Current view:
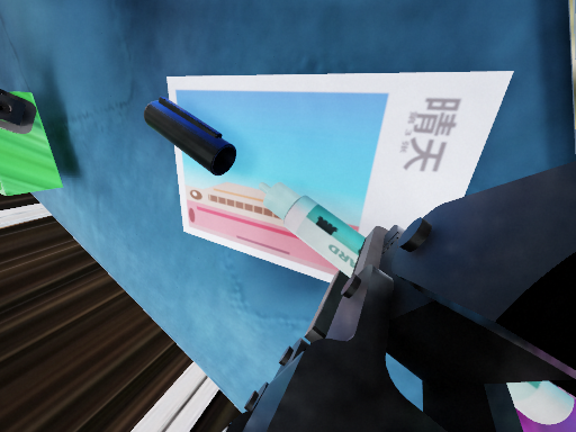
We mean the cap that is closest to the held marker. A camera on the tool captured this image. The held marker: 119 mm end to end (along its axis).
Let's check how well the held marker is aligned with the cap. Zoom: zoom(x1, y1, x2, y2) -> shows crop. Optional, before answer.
zoom(190, 60, 370, 240)
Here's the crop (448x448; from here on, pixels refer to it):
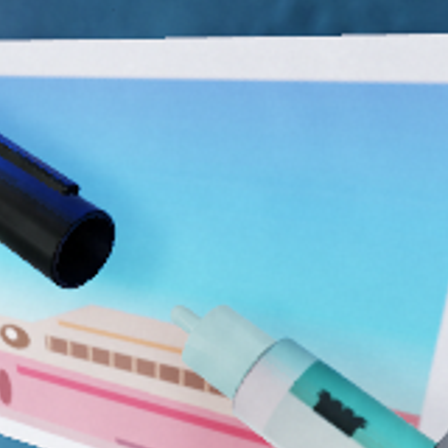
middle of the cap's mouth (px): [85, 251]
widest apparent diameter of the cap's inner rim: 76 px
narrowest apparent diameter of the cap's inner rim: 43 px
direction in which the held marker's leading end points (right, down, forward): [-0.77, -0.59, 0.25]
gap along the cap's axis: 20 mm
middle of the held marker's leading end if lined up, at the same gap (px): [171, 310]
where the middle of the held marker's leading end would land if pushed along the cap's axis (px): [87, 250]
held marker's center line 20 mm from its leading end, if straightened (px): [264, 372]
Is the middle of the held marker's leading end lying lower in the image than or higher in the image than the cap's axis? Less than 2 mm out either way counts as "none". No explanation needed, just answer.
none
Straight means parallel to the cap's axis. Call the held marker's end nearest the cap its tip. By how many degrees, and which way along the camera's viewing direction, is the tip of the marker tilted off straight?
2° away from the camera
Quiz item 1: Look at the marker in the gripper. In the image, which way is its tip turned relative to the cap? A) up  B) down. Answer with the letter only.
A
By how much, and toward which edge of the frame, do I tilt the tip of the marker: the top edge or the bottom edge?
2° toward the bottom edge
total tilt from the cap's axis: 3°
